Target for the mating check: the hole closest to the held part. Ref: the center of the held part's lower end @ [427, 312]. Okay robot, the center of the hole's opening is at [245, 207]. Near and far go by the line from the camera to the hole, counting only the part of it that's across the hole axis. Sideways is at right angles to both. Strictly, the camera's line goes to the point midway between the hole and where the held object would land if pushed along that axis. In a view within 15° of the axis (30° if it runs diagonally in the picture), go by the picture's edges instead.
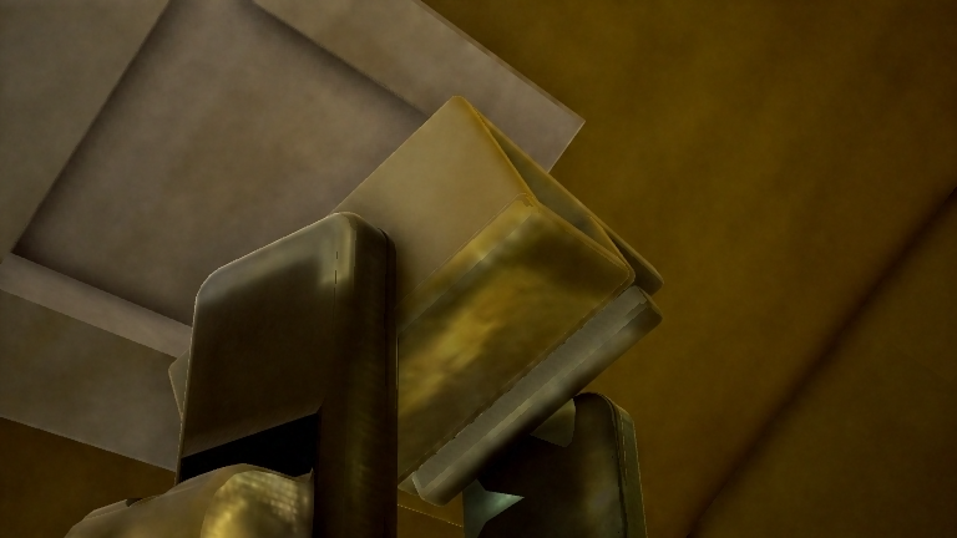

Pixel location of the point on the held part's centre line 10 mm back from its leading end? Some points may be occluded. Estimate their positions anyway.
[459, 372]
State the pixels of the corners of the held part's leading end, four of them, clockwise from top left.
[162, 367], [454, 88], [653, 265], [407, 477]
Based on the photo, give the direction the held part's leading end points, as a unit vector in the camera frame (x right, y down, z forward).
[-0.38, -0.63, 0.67]
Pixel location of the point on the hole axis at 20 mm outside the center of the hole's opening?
[292, 282]
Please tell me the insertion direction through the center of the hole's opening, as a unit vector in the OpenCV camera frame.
[-0.43, -0.46, 0.78]
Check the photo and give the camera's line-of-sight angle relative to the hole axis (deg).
29°
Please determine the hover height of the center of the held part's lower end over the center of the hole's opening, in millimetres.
24 mm
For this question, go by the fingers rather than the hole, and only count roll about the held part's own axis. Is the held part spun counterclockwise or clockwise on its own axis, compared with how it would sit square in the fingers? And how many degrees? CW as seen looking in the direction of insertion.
Counterclockwise, 1°
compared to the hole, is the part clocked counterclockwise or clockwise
clockwise
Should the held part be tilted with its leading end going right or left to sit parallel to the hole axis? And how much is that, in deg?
Left, 7°
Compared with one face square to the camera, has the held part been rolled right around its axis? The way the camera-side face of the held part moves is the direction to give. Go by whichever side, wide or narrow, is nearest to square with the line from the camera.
No
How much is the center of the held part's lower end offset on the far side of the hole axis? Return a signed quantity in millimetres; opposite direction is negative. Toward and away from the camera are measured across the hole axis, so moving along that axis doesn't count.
11
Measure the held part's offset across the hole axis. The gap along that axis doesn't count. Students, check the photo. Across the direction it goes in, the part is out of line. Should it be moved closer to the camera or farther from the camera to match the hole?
Closer
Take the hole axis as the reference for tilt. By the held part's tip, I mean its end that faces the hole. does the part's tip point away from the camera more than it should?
no
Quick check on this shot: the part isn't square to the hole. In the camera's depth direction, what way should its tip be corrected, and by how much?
Away from the camera, 9°
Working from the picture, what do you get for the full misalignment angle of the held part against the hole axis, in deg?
12°
